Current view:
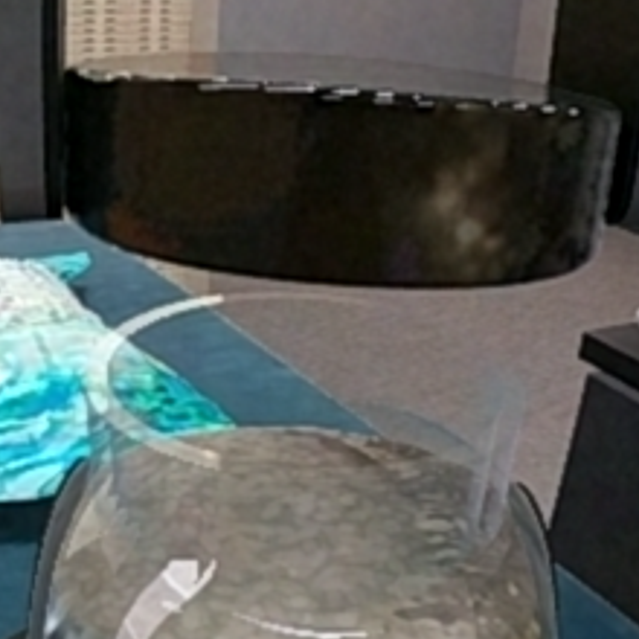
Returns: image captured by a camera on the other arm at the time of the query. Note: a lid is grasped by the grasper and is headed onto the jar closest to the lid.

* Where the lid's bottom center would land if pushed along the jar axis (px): [321, 371]
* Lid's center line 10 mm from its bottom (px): [340, 126]
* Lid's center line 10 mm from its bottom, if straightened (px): [341, 126]
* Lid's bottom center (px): [334, 205]
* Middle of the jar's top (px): [306, 364]

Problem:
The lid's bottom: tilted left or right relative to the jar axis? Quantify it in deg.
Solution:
0°

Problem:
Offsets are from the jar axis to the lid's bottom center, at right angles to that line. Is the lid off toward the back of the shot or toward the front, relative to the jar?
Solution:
Toward the front
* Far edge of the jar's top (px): [313, 292]
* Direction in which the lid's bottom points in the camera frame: [-0.06, 0.85, 0.52]
